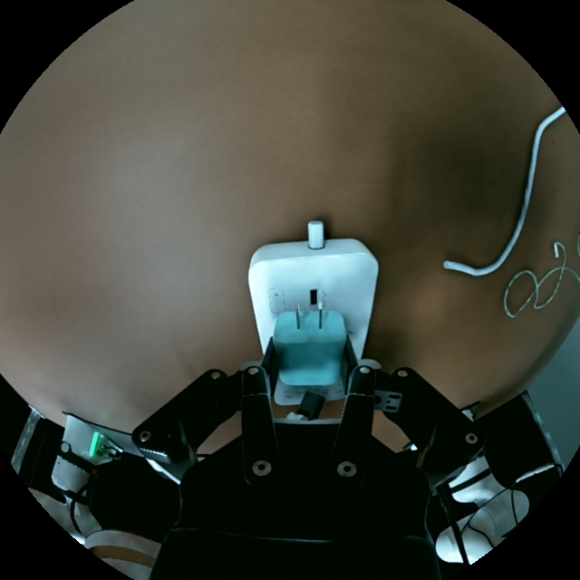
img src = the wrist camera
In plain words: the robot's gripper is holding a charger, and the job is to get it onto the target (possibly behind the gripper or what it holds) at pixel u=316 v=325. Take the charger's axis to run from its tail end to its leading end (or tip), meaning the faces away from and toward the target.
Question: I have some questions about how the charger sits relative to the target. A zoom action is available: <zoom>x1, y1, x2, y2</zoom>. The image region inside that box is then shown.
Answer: <zoom>180, 170, 450, 440</zoom>
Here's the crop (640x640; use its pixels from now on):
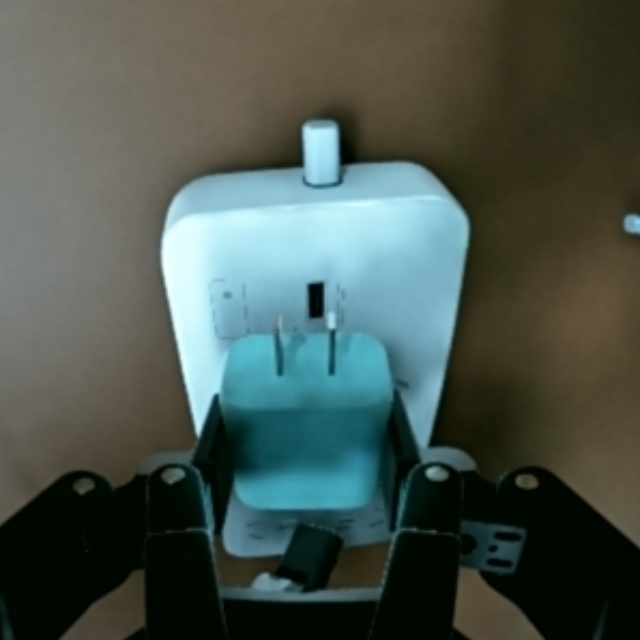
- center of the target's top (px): (321, 368)
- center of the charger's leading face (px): (306, 387)
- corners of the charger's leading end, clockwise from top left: (241, 332), (369, 329), (361, 433), (253, 435)
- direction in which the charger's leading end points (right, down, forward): [0.06, -0.55, 0.83]
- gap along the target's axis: 12 mm
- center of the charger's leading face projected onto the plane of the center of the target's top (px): (301, 361)
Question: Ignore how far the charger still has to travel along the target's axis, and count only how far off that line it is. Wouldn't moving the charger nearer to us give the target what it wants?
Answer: No
